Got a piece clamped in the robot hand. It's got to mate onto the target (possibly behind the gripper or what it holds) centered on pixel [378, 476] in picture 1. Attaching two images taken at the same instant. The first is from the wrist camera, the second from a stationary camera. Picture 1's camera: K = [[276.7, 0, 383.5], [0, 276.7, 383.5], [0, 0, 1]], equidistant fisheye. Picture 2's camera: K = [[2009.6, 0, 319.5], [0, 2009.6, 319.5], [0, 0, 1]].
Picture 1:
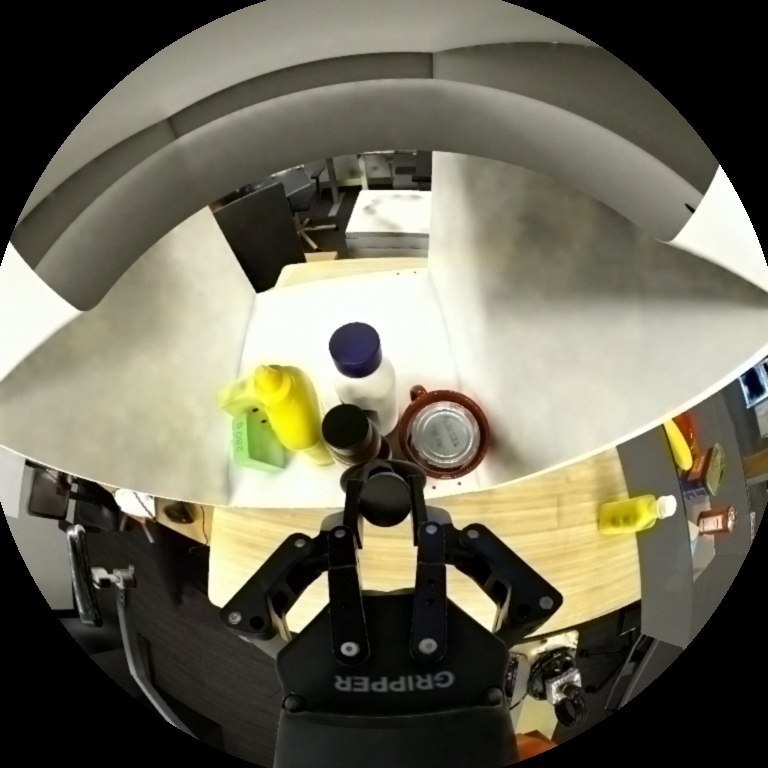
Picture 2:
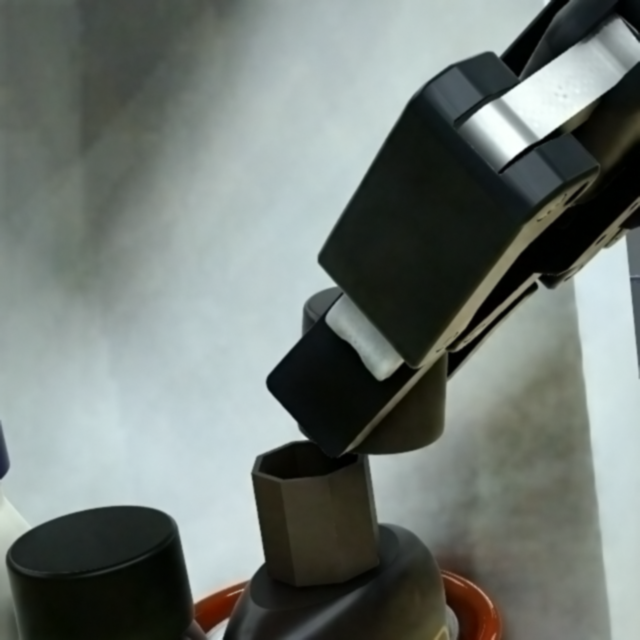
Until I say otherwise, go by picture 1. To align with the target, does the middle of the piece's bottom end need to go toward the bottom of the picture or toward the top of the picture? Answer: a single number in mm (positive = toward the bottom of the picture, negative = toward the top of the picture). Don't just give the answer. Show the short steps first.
Leading end at (385, 495), target at (378, 476)
Gap along the axis ≈ 6.4 mm
Pushed straight on, it lands at (386, 495)
Its miss has a component of 19.6 px toward the bottom of the picture
Scale that way ≈ 1.48 px/mm
Offset = 19.6 / 1.48 = 13.2 mm
So: -13.2
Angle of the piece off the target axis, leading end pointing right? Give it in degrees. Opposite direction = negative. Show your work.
Leading end at (385, 495)
20 mm back along its center line: (385, 499)
If it were straight, that would be at (383, 493)
The difference has a component of 1.8 px right
At about 1.78 px/mm, that's 1.8 / 1.78 = 1.0 mm
Its tail end leans asin(1.0 / 20) = 3° that way, so its leading end points left
So: -3
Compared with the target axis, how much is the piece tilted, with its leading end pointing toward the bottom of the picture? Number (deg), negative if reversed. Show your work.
Leading end at (385, 495)
20 mm back along its center line: (385, 499)
If it were straight, that would be at (383, 493)
The difference has a component of 5.7 px toward the bottom of the picture
At about 1.74 px/mm, that's 5.7 / 1.74 = 3.3 mm
Its tail end leans asin(3.3 / 20) = 9° that way, so its leading end points toward the top of the picture
So: -9
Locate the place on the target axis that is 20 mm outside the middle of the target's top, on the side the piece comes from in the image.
(376, 472)
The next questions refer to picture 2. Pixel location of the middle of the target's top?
(309, 458)
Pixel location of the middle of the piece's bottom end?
(370, 426)
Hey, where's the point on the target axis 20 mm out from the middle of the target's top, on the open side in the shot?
(295, 368)
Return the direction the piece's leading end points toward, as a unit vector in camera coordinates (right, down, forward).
[-0.02, 0.94, 0.33]
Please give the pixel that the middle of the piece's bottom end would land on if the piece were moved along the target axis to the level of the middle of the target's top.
(375, 455)
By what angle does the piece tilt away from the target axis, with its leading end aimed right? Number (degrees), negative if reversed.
-9
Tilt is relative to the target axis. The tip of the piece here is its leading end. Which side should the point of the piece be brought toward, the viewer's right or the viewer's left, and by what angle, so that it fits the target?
The viewer's right, 9°
